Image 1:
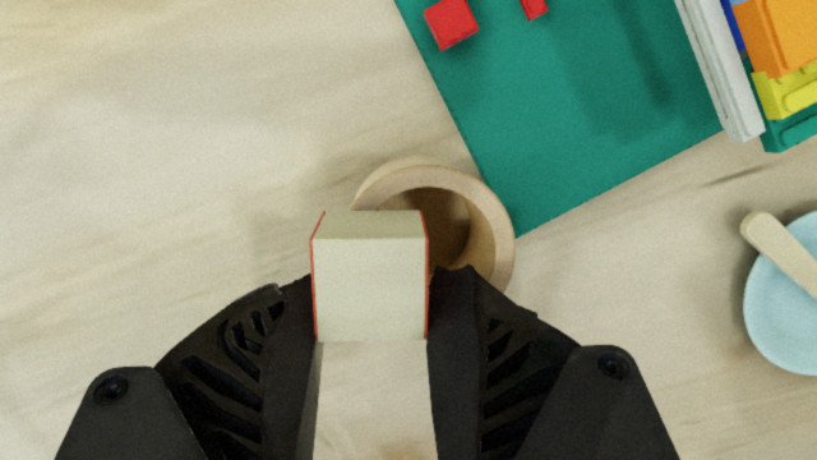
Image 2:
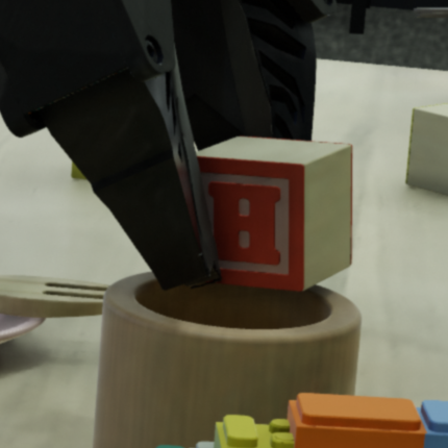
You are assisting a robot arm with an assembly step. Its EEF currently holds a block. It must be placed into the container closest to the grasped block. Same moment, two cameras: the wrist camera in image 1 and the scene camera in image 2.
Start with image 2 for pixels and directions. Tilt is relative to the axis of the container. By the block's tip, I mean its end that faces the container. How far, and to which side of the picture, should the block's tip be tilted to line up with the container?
5° to the left

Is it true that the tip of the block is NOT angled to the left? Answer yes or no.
yes

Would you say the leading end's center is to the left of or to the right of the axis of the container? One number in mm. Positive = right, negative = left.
7.7

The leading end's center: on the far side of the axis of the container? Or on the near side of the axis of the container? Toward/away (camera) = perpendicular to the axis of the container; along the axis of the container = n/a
far side

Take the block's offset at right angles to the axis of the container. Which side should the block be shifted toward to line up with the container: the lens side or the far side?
the lens side

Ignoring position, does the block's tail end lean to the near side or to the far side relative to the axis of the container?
far side

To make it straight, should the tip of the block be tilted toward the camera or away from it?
The tip should be tilted 2° away from the camera.

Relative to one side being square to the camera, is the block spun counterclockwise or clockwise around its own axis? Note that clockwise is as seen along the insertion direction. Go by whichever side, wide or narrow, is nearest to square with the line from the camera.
clockwise
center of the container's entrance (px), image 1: (427, 255)
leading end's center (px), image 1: (373, 254)
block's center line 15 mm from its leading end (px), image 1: (372, 272)
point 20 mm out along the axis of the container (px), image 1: (433, 272)
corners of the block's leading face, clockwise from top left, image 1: (323, 210), (421, 209), (420, 295), (328, 297)
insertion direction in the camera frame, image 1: [-0.04, -0.20, 0.98]
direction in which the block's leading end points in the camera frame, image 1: [-0.04, -0.29, 0.96]
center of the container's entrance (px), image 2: (233, 300)
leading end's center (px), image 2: (269, 273)
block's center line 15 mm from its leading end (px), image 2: (269, 209)
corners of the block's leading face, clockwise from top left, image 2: (185, 280), (238, 255), (351, 266), (302, 291)
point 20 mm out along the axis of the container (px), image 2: (240, 214)
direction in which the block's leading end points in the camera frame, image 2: [0.00, 0.98, 0.18]
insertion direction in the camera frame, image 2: [-0.08, 0.97, 0.22]
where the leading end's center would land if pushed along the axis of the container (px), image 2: (268, 286)
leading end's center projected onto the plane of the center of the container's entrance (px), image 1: (373, 252)

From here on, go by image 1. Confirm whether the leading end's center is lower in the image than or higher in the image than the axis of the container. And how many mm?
higher, 1.2 mm
